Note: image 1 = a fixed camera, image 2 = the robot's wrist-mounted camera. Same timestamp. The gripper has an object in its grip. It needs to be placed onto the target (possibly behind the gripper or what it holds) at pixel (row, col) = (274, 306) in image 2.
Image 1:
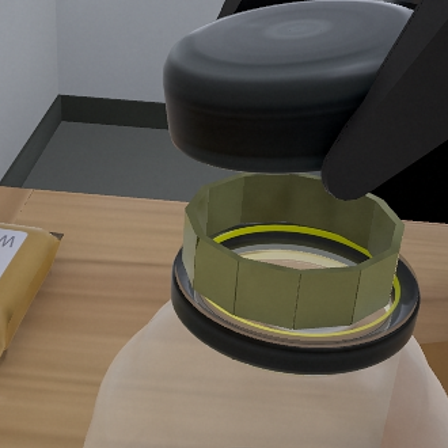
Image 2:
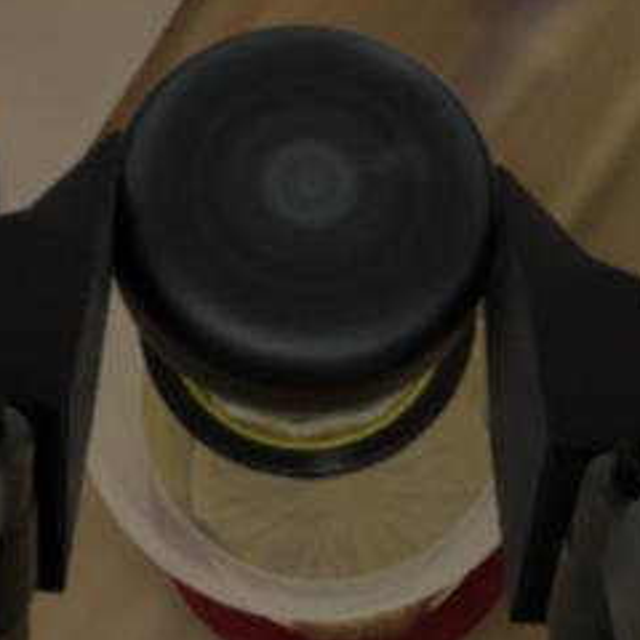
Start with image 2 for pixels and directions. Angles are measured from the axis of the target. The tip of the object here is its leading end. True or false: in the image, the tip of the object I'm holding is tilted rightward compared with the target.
False
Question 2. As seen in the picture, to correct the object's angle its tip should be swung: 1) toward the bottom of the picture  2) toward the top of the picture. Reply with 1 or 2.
2
